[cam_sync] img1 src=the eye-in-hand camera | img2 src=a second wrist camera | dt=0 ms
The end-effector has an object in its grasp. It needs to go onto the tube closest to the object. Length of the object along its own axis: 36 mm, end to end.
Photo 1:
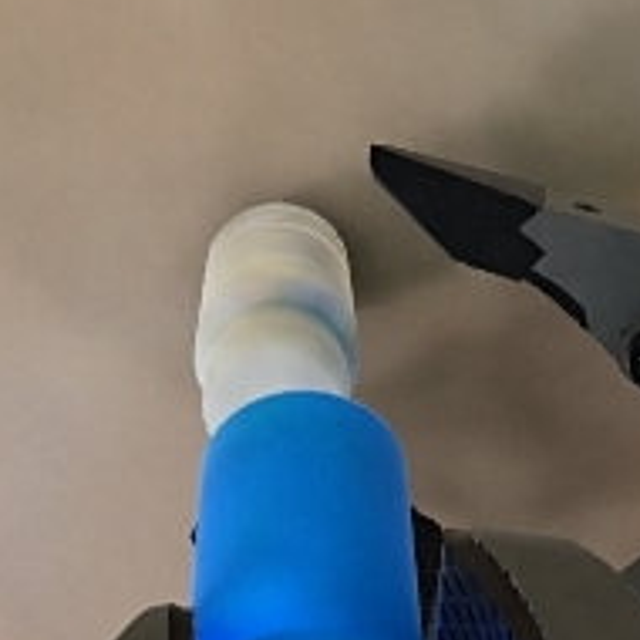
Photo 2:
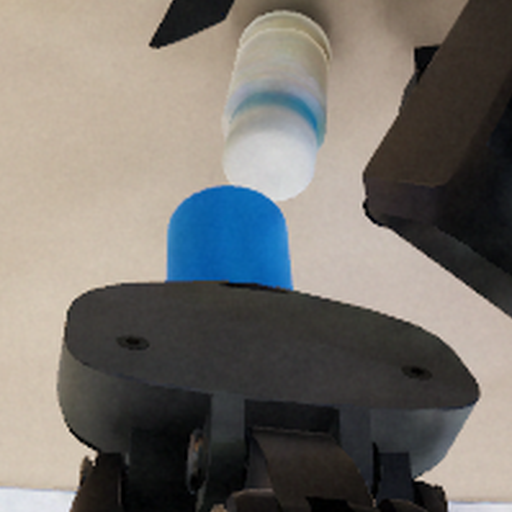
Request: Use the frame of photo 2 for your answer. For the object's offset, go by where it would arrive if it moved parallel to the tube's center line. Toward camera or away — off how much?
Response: 3.6 mm toward the camera.
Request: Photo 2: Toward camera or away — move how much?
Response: 3.6 mm away from the camera.
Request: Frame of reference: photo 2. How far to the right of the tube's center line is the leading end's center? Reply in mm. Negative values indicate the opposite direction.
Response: -6.3
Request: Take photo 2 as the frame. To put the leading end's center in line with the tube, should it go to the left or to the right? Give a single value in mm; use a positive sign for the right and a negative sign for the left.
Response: 6.3
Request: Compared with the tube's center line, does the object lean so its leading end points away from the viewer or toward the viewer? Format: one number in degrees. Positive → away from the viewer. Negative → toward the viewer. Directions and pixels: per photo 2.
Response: -1.0
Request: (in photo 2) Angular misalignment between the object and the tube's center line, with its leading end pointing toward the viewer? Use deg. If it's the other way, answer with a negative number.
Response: 1.0
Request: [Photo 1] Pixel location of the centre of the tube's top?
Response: (277, 407)
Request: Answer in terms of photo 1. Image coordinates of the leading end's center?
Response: (303, 474)
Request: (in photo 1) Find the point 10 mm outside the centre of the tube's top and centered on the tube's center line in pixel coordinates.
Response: (277, 439)
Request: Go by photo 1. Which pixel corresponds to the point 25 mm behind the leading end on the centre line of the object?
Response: (305, 617)
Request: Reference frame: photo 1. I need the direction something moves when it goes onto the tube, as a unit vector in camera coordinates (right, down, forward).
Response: [0.00, -0.58, 0.82]
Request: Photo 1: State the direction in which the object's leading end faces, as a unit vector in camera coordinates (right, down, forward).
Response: [0.01, -0.69, 0.72]
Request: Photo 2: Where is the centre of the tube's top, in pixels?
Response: (268, 166)
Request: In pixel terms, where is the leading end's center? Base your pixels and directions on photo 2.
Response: (227, 232)
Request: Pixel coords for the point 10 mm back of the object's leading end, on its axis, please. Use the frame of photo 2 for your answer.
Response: (228, 265)
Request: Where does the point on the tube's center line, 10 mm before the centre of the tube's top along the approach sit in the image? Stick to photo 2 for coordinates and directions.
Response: (264, 190)
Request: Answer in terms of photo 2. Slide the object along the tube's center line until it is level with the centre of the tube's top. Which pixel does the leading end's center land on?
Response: (243, 148)
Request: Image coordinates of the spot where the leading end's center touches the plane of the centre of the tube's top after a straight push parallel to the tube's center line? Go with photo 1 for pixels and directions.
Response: (299, 366)
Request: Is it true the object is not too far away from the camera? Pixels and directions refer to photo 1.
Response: Yes
